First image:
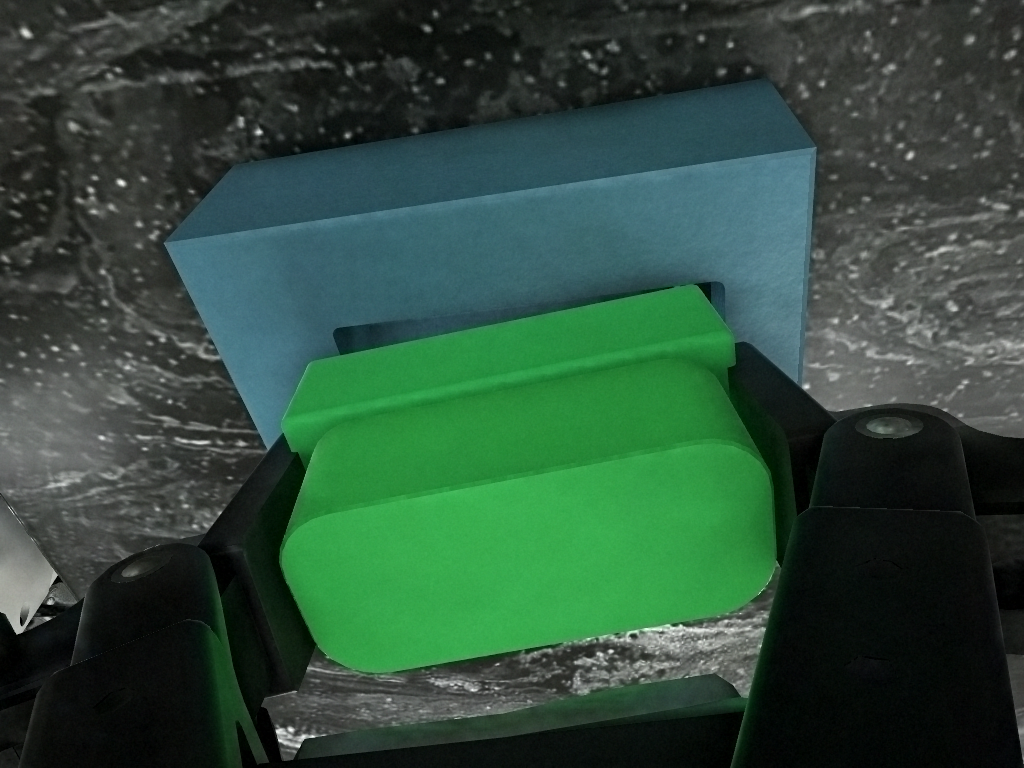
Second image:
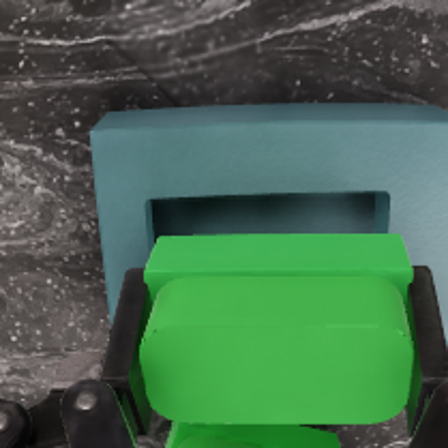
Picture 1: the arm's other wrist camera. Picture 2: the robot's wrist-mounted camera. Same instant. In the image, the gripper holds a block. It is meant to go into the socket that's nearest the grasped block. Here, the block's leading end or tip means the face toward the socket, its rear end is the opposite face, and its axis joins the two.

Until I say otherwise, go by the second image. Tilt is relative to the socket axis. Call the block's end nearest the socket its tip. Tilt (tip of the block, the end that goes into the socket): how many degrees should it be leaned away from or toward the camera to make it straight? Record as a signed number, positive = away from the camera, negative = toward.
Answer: 6°

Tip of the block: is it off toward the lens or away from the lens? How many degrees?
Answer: Toward the lens, 6°

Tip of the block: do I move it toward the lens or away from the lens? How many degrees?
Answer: Away from the lens, 6°

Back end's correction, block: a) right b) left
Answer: a

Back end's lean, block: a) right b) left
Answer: b

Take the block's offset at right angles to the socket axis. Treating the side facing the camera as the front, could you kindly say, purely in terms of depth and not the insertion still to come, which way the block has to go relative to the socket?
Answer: Toward the front

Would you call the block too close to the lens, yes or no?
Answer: No

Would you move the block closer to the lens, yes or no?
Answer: Yes

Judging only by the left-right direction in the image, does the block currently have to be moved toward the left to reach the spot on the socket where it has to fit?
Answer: Yes

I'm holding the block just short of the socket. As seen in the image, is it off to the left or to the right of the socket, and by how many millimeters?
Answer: To the right, 1 mm
